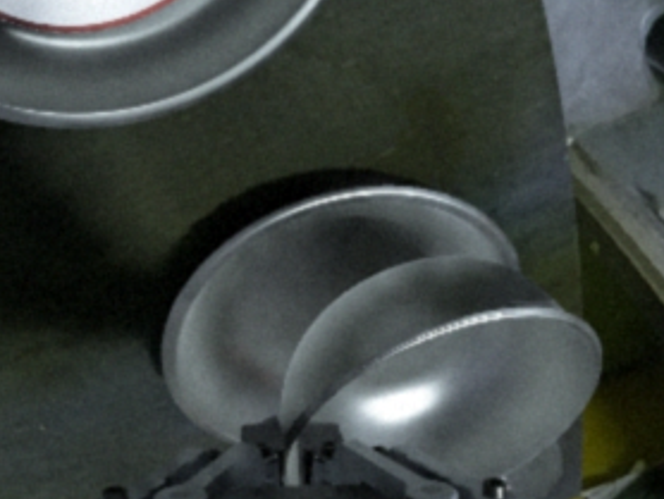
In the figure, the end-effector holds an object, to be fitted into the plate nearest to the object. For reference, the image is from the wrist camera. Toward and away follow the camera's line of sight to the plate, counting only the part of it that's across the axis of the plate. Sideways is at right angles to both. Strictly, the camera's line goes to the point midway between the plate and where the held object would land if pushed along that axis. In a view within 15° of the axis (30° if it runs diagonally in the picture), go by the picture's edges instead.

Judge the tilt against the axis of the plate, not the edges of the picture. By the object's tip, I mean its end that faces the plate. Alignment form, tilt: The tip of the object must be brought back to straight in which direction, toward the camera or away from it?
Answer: The tip must be brought back 3° away from the camera.
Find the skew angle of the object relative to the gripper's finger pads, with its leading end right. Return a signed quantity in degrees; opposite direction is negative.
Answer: -10
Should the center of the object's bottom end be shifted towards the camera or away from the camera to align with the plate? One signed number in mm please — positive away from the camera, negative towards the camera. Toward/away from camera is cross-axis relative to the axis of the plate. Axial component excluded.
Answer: 17
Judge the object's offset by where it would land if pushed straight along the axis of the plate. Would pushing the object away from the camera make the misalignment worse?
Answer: No
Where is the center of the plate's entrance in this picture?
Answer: (353, 351)
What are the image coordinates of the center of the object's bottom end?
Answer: (403, 331)
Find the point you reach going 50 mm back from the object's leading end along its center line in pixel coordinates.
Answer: (448, 433)
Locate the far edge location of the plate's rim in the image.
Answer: (390, 436)
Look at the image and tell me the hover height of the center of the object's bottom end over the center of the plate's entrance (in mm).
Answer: 15 mm
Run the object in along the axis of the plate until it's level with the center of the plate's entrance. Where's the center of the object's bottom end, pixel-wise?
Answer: (392, 306)
